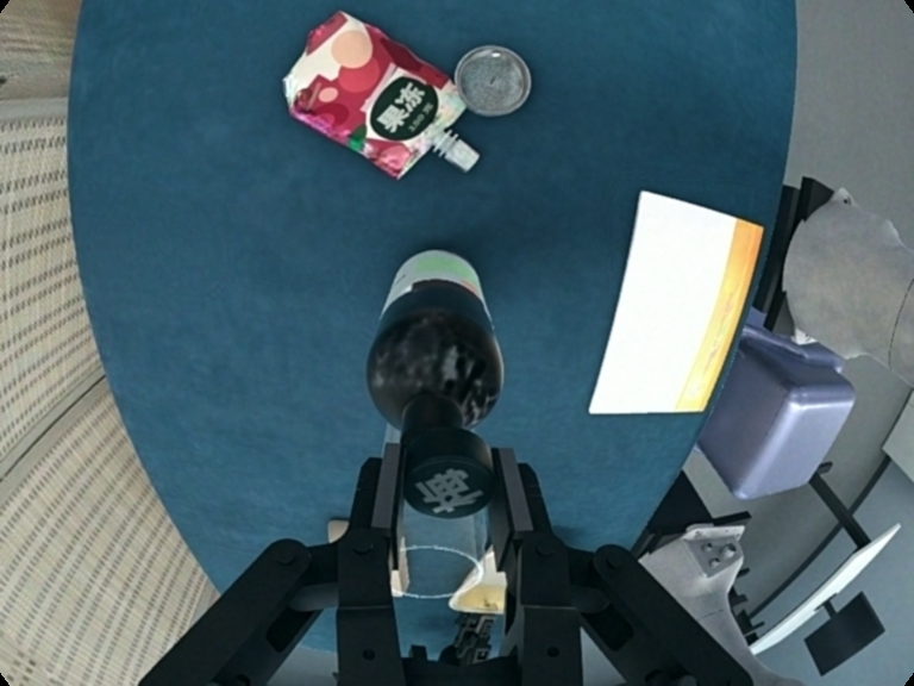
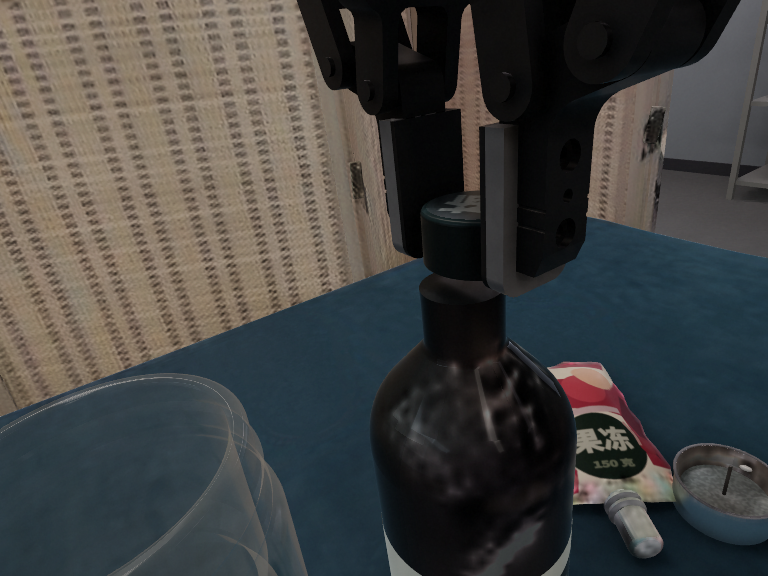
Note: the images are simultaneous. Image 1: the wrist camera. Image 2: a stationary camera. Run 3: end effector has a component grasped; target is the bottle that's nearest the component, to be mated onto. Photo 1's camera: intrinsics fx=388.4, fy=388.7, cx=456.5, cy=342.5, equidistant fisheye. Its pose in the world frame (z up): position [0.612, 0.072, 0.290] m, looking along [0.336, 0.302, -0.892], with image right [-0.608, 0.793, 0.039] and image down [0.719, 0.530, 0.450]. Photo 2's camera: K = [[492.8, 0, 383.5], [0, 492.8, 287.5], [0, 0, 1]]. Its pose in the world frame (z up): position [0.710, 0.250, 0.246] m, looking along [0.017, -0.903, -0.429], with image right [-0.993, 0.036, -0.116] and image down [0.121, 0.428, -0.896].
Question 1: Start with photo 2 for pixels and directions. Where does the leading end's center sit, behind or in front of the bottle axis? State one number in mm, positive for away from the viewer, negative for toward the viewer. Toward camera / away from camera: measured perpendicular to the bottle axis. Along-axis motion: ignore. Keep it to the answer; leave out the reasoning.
-2
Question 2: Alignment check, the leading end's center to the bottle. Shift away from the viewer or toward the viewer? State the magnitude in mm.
away, 2 mm
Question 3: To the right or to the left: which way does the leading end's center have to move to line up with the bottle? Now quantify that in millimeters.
left, 5 mm
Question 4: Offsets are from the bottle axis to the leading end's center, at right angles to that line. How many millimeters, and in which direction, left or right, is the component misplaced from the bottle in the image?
5 mm, right
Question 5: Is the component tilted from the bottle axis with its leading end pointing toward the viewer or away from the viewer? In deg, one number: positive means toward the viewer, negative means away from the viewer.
1.1
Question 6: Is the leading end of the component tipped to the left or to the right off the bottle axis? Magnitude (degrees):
left, 1.1°
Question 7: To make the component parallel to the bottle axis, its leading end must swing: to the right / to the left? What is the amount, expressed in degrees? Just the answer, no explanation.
right, 1.1°
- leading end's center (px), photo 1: (447, 460)
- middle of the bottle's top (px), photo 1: (432, 447)
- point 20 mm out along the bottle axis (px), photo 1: (432, 488)
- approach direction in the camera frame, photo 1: [-0.04, -0.45, 0.89]
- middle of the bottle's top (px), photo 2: (461, 284)
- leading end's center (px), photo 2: (479, 258)
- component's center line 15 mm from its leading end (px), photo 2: (478, 203)
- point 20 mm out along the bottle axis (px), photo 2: (458, 216)
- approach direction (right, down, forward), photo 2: [0.12, 0.90, 0.43]
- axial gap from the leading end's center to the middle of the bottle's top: 9 mm
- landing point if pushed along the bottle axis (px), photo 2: (480, 287)
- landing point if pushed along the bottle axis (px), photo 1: (447, 444)
